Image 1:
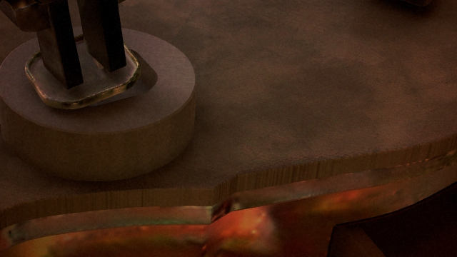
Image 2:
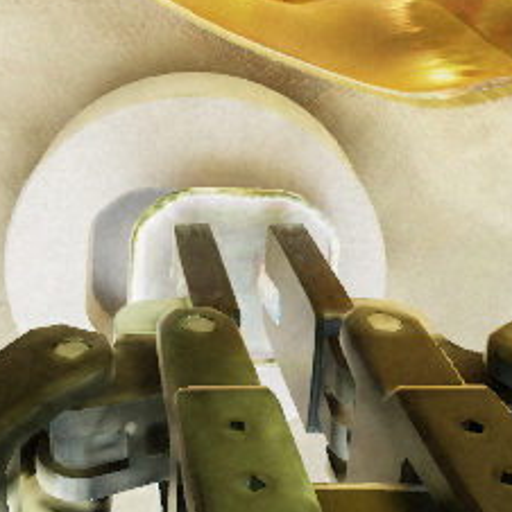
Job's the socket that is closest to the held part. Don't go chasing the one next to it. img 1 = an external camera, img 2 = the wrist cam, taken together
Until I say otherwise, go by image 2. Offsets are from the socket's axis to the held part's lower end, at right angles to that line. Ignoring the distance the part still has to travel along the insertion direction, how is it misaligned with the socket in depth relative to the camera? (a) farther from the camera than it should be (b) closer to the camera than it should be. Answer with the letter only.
b
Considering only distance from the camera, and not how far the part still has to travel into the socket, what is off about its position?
It is too close to the camera
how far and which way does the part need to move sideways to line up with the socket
7.9 mm left
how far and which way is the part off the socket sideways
7.9 mm right
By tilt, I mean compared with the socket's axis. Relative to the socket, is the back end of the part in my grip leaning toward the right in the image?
Yes
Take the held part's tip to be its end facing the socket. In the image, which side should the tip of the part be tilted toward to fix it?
Right
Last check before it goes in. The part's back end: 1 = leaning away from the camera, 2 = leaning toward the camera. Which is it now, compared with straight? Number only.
2
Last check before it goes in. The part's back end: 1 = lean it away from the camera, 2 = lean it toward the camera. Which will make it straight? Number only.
1
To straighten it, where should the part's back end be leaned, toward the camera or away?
It should be leaned away from the camera.
